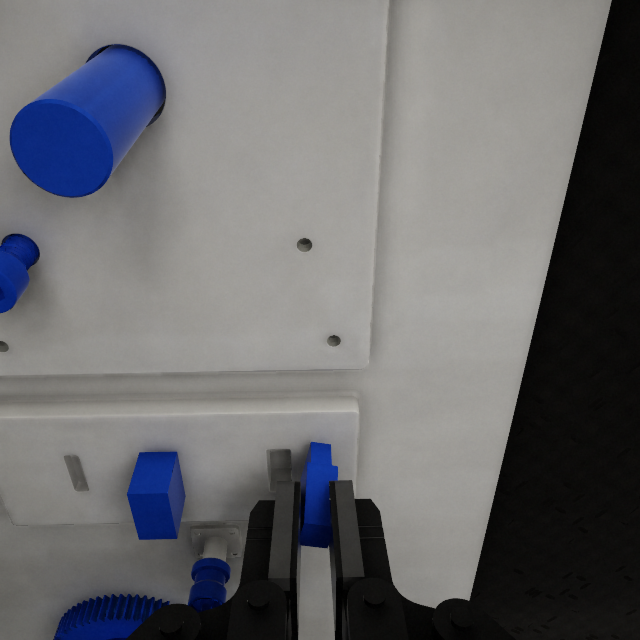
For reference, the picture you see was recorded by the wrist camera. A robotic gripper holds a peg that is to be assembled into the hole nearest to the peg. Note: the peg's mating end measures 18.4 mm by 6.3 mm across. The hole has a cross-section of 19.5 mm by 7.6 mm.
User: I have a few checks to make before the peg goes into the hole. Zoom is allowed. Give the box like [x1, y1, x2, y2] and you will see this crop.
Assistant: [230, 390, 400, 560]
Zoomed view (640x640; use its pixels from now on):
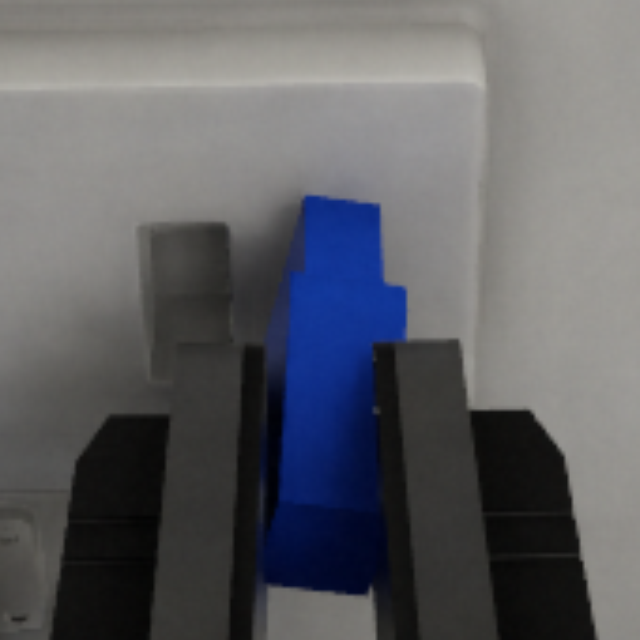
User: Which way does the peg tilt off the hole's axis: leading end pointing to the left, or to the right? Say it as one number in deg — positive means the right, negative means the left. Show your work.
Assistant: Leading end at (320, 277)
20 mm back along its center line: (322, 474)
If it were straight, that would be at (324, 476)
The difference has a component of 2.3 px to the left
At about 13.15 px/mm, that's 2.3 / 13.15 = 0.2 mm
Its rear end leans asin(0.2 / 20) = 1° that way, so its leading end points to the right
So: 1
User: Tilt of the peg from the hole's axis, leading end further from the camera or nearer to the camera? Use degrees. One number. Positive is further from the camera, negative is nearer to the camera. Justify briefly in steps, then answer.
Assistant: If it were straight, the peg would be seen about 47° from end-on
It's seen about 47° from end-on
Its rear end leans 47 - 47 = 0°
So: 0
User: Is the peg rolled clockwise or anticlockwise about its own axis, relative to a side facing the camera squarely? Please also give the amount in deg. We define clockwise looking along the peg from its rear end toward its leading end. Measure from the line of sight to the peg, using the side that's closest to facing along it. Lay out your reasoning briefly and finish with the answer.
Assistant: Across its leading end, its midline runs from (283, 272) to (357, 282)
Square to the camera, that would run from (282, 278) to (357, 277)
So it's rolled about 12° clockwise
So: Clockwise, 12°
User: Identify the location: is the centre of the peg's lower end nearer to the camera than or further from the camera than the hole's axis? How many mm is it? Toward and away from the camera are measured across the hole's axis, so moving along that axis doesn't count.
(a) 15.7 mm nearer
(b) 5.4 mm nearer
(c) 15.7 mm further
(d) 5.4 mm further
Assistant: b
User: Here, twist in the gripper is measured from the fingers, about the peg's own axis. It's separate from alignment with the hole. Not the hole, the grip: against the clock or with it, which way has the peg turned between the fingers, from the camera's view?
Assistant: with
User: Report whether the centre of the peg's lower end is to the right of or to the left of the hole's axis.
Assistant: Right
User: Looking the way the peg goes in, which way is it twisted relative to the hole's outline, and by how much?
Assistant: Clockwise, 12°
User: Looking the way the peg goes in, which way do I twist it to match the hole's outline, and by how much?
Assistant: Counterclockwise, 12°
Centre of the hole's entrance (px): (186, 306)
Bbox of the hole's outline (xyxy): [135, 224, 234, 383]
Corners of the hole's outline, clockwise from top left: (135, 225), (227, 224), (234, 382), (147, 383)
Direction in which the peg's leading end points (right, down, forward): [-0.02, -0.55, 0.83]
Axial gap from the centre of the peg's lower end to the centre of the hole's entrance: 1.8 mm
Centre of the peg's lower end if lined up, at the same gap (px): (185, 322)
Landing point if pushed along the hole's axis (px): (319, 261)
